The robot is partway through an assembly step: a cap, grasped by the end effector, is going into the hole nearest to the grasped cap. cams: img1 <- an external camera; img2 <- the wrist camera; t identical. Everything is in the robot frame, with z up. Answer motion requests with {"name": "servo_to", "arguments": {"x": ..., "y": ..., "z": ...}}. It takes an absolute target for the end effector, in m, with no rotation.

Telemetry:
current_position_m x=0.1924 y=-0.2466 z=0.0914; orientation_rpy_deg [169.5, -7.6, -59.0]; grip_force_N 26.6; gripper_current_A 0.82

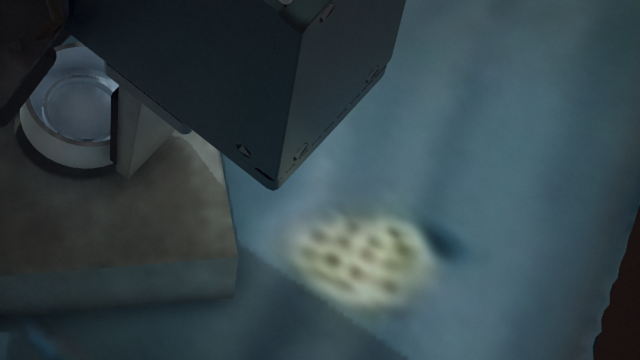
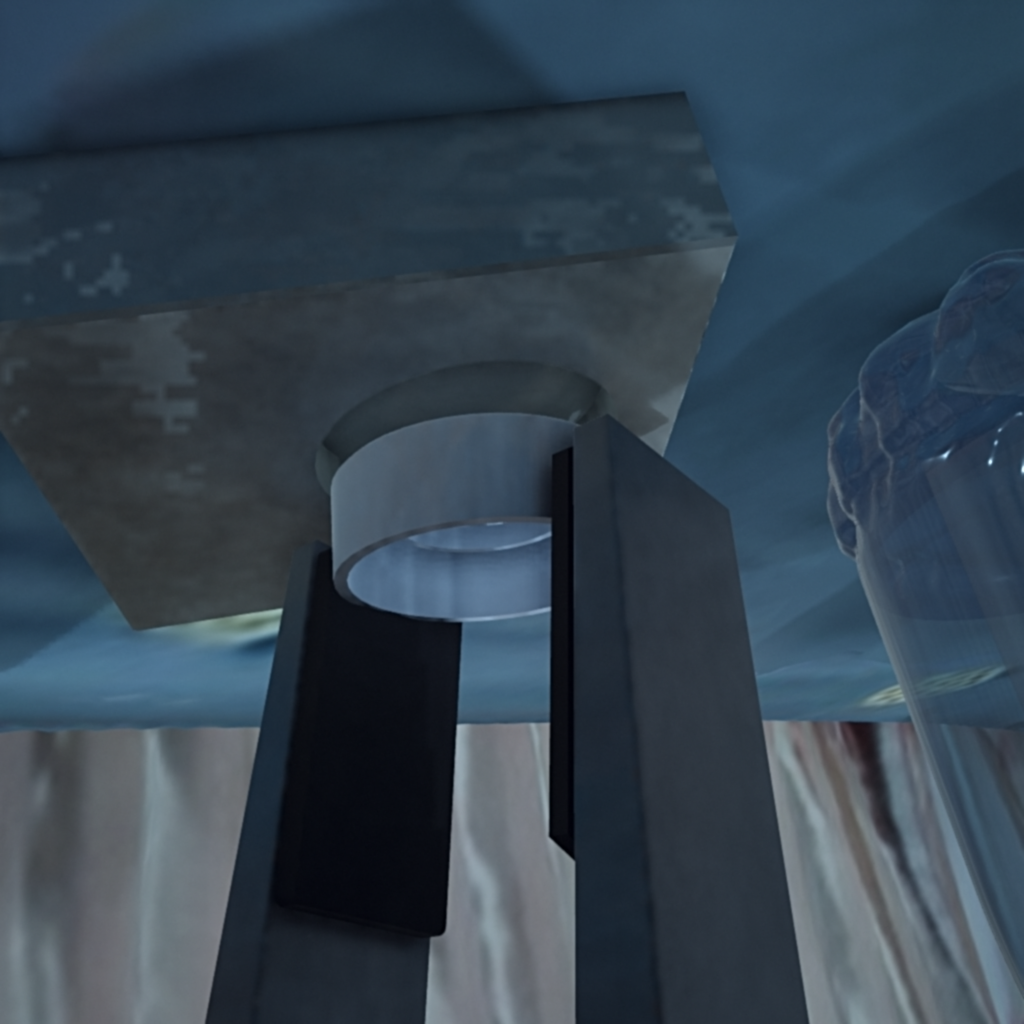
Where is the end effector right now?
x=0.1924 y=-0.2466 z=0.0914
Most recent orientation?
[169.5, -7.6, -59.0]
